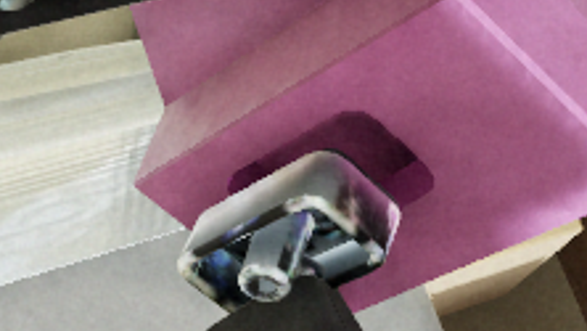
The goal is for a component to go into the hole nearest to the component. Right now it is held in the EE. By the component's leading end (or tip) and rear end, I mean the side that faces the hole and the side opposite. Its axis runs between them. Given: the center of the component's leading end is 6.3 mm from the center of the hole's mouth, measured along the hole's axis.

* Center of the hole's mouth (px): (329, 185)
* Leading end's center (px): (296, 210)
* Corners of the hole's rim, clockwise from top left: (214, 183), (357, 102), (451, 186), (304, 256)
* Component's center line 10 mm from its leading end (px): (273, 296)
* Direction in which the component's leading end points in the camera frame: [0.22, -0.73, 0.65]
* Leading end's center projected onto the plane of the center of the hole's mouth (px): (311, 161)
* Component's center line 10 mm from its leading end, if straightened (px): (271, 295)
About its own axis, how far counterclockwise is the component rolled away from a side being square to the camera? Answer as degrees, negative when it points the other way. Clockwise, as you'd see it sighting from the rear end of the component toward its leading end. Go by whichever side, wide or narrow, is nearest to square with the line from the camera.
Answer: -35
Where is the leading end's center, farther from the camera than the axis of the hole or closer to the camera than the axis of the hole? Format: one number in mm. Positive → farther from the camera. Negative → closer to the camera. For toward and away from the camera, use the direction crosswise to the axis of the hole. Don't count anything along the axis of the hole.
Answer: -2.5
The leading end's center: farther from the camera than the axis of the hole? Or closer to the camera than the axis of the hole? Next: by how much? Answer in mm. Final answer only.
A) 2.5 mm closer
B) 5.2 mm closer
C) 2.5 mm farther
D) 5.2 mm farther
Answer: A
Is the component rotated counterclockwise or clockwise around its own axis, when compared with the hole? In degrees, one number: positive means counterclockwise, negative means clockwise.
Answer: -1
